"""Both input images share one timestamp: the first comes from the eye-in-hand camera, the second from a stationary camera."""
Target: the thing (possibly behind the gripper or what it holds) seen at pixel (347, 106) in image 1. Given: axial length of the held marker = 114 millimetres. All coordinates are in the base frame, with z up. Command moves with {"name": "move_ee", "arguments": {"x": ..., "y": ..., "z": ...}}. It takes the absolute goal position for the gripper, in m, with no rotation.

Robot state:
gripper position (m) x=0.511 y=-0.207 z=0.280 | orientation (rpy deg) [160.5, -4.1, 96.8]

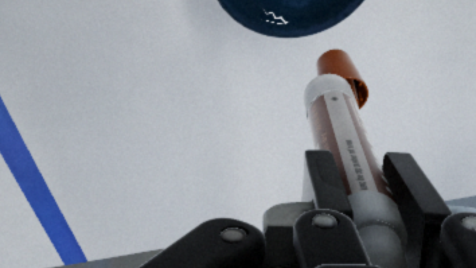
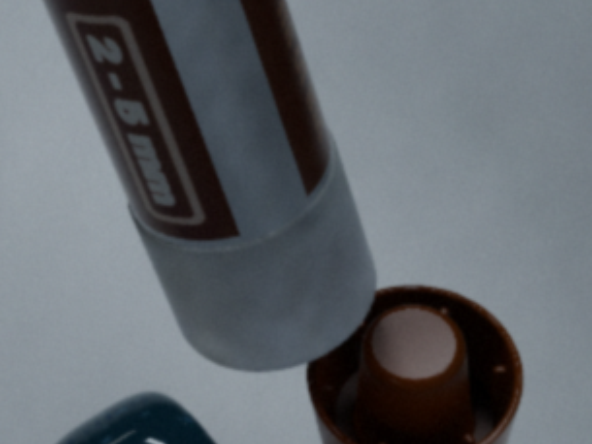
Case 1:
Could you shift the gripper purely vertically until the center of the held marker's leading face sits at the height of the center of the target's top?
{"name": "move_ee", "arguments": {"x": 0.511, "y": -0.207, "z": 0.276}}

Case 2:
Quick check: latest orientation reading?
[160.5, -4.1, 96.8]

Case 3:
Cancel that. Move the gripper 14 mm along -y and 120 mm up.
{"name": "move_ee", "arguments": {"x": 0.511, "y": -0.221, "z": 0.400}}
